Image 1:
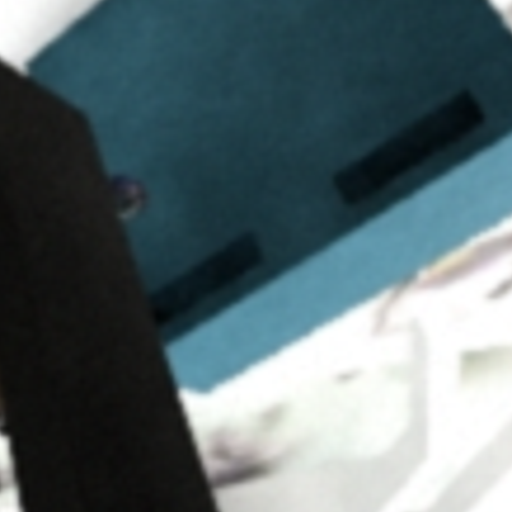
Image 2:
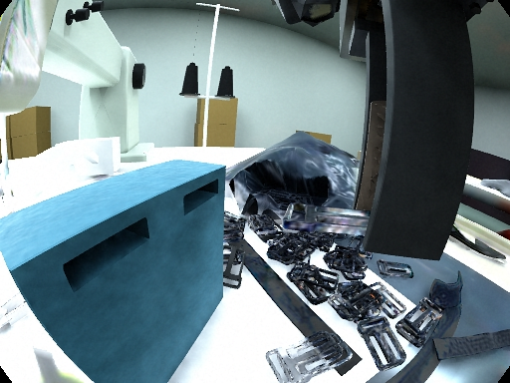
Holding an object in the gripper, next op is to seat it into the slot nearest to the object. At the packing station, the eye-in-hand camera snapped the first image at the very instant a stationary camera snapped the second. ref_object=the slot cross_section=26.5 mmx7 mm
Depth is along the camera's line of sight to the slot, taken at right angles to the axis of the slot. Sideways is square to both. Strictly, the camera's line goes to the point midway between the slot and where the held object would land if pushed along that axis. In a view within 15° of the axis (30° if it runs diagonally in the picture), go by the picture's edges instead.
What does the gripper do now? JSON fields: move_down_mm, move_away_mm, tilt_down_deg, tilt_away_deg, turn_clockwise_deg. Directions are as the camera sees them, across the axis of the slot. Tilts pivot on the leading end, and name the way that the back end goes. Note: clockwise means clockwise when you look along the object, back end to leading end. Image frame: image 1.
{"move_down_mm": 1.2, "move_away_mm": 0.0, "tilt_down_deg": -3, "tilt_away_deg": 2, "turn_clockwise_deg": -4}
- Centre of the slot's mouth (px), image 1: (200, 281)
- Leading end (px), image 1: (102, 227)
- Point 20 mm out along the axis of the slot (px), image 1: (140, 253)
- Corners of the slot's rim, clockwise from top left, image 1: (140, 301), (250, 229), (264, 260), (151, 332)
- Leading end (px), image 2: (286, 213)
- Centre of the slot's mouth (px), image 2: (203, 194)
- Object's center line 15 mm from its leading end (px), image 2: (330, 217)
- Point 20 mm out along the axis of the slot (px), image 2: (253, 204)
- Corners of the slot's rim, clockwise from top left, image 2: (183, 196), (218, 178), (218, 193), (184, 216)
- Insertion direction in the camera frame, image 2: [-0.95, -0.16, 0.25]
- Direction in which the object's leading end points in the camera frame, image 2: [-0.96, -0.09, 0.25]
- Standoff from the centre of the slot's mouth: 32.1 mm
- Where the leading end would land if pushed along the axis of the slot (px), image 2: (202, 197)
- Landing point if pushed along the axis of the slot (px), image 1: (202, 276)
